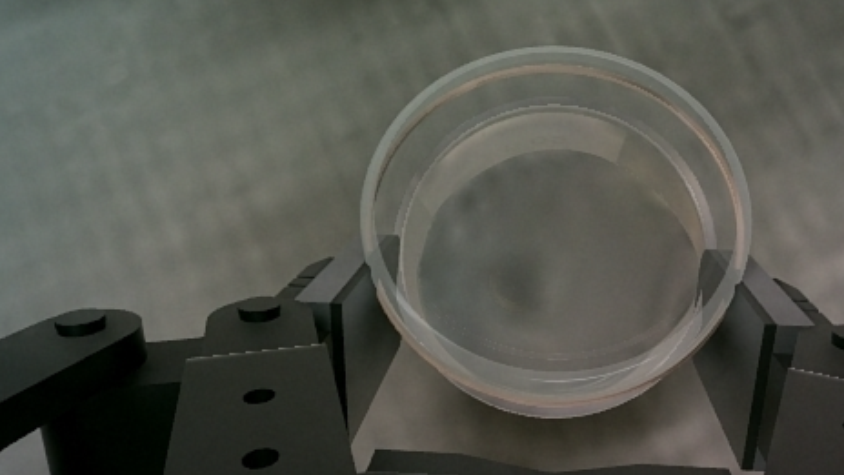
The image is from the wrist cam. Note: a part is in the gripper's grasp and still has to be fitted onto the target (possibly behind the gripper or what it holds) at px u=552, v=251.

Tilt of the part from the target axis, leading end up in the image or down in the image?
down
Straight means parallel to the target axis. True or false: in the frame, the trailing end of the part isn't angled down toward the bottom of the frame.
True
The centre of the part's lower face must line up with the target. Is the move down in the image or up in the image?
down
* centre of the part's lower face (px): (553, 219)
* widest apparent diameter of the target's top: 330 px
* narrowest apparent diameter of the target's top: 321 px
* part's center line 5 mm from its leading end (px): (554, 204)
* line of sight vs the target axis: 10°
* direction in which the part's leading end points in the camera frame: [0.02, 0.40, 0.92]
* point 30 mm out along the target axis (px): (557, 213)
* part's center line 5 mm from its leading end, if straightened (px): (554, 212)
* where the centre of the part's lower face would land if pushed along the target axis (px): (552, 230)
